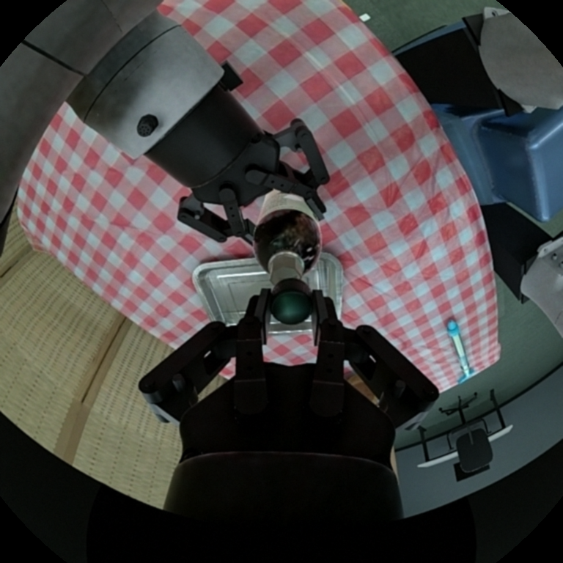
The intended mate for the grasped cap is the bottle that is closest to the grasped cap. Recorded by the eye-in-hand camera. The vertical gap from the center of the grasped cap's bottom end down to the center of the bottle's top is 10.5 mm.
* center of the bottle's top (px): (285, 278)
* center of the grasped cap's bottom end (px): (291, 295)
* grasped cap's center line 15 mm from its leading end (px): (291, 307)
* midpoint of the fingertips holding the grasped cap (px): (291, 304)
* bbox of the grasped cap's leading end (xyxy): [271, 277, 312, 312]
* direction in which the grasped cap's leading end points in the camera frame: [0.05, -0.46, 0.89]
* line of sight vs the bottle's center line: 38°
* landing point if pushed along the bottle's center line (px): (291, 286)
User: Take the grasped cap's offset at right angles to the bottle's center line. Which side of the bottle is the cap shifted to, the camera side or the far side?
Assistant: The far side, 7.5 mm.
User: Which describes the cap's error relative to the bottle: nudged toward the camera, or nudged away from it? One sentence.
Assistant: It's nudged away from the camera.
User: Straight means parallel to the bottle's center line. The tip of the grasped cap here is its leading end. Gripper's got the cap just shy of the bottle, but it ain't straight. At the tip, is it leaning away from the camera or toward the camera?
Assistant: Away
